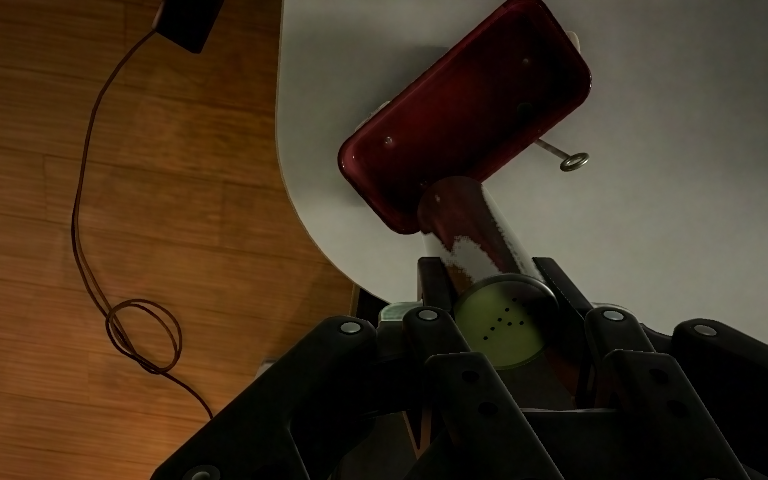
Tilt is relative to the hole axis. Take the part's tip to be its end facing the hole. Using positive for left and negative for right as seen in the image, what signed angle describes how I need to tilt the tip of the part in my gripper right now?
-3.7°
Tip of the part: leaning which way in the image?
Left
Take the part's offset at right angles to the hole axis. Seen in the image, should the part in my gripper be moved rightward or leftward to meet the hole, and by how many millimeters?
Rightward, 1.5 mm
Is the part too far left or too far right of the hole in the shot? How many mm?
Left, 1.5 mm
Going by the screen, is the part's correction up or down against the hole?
The correction is up on the screen.
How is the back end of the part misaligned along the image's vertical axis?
Tilted down
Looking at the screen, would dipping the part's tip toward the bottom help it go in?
Yes
